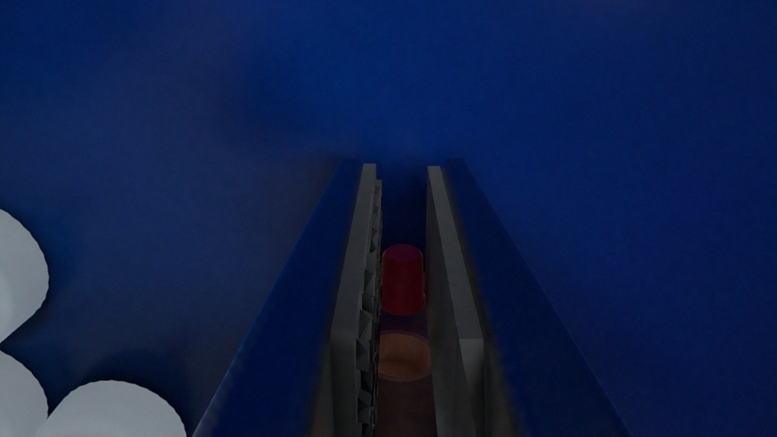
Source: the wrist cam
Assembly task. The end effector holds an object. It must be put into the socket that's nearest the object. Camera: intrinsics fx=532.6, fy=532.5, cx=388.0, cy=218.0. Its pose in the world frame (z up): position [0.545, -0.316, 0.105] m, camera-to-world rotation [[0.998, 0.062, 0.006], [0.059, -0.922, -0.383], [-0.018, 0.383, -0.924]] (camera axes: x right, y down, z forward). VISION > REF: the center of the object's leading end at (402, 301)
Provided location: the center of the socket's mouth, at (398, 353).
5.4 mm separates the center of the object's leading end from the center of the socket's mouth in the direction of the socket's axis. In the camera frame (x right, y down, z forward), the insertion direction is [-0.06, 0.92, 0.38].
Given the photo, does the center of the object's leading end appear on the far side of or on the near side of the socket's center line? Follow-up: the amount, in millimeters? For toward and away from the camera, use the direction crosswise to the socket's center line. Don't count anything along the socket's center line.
7.9 mm to the far side
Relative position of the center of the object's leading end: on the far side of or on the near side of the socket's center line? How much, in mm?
7.9 mm to the far side
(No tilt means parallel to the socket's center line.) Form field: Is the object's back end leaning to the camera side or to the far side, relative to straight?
The back end leans 5° to the camera side.
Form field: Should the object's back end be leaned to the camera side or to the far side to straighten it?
The back end should be leaned 5° to the far side.
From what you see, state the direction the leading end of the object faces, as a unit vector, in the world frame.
[0.06, -0.99, -0.08]
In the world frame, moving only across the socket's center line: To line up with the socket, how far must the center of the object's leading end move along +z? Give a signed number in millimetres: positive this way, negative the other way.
+7.9
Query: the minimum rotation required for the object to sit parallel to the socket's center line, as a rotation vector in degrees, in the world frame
[-5, 0, -4]
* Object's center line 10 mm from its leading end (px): (402, 252)
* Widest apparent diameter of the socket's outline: 70 px
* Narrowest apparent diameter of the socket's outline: 43 px
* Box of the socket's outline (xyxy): [363, 333, 432, 376]
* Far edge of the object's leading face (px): (403, 288)
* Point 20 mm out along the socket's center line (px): (407, 246)
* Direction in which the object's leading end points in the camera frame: [0.00, 0.89, 0.45]
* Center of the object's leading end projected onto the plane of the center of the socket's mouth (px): (400, 327)
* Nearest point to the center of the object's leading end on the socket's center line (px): (400, 326)
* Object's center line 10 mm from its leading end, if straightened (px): (406, 250)
